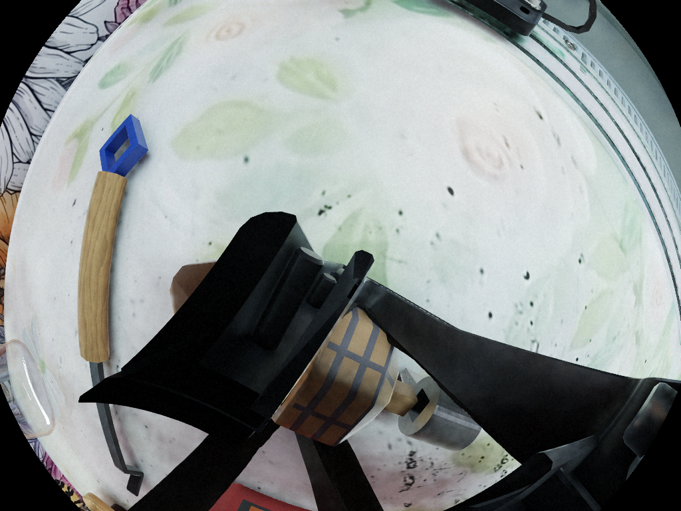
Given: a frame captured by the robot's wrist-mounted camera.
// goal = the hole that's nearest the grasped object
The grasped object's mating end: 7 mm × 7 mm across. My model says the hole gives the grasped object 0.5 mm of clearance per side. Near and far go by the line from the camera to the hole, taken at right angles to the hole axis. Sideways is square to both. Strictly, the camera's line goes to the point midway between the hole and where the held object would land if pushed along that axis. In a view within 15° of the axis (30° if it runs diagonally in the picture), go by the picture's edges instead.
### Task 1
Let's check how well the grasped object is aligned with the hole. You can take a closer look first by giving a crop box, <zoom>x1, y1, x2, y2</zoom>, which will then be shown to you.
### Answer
<zoom>310, 340, 440, 470</zoom>
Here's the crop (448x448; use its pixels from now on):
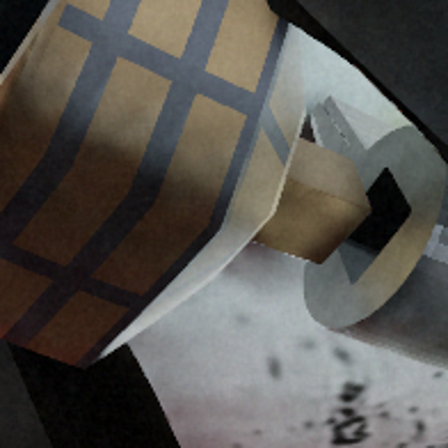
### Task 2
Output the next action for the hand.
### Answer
Tilt the grasped object's tail end 3 deg toward the top of the picture and 6 deg to the far side, pivoting on its leading end. Twist it 8 deg counterclockwise, as seen from its tail end. Shift the grasped object 2 mm to the near side. Then slide it straight in.
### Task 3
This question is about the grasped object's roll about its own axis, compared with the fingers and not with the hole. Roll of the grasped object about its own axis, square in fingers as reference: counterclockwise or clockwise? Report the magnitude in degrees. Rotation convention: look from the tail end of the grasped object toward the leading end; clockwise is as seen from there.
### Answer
Counterclockwise, 1 deg
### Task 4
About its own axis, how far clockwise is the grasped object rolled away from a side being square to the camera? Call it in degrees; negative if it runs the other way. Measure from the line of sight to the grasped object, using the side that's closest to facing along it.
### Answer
32
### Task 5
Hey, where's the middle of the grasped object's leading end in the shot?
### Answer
[338, 212]
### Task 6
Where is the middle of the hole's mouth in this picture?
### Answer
[370, 224]
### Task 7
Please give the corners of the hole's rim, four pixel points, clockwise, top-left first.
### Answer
[386, 164], [412, 211], [351, 287], [332, 235]
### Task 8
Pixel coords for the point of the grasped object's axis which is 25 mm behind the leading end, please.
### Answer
[71, 99]
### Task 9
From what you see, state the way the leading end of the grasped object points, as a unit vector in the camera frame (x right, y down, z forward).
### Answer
[0.86, 0.50, 0.07]
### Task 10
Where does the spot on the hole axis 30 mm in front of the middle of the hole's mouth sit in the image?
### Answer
[44, 60]
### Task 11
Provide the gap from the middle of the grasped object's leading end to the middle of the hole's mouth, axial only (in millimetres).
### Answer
2 mm
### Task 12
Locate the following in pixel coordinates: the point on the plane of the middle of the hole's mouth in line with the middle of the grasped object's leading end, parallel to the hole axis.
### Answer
[357, 220]
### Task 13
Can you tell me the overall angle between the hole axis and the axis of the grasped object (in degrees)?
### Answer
7 deg
